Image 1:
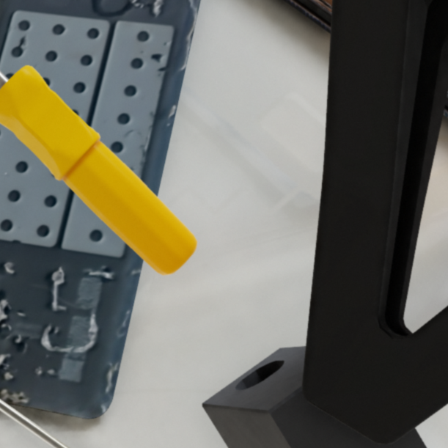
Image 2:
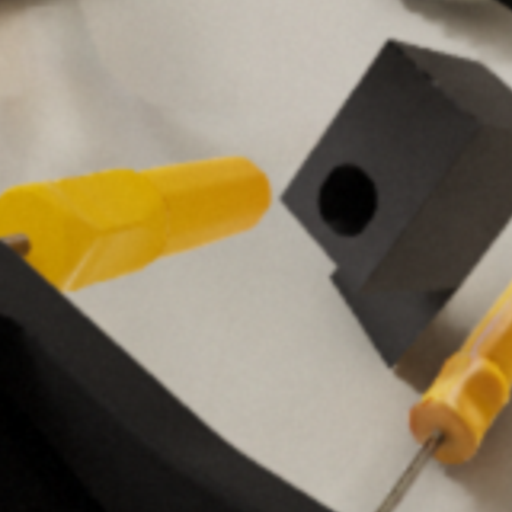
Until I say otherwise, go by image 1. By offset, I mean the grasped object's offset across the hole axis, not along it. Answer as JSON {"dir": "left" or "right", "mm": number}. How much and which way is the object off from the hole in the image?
{"dir": "left", "mm": 1}
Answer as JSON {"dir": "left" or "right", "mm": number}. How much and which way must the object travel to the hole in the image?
{"dir": "right", "mm": 1}
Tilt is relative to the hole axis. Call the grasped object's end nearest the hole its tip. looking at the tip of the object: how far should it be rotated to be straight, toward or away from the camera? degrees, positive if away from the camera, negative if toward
-6°
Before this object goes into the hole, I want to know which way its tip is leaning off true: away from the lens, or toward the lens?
Away from the lens
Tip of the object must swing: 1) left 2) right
1
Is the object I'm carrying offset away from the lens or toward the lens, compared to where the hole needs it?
It's offset toward the lens.
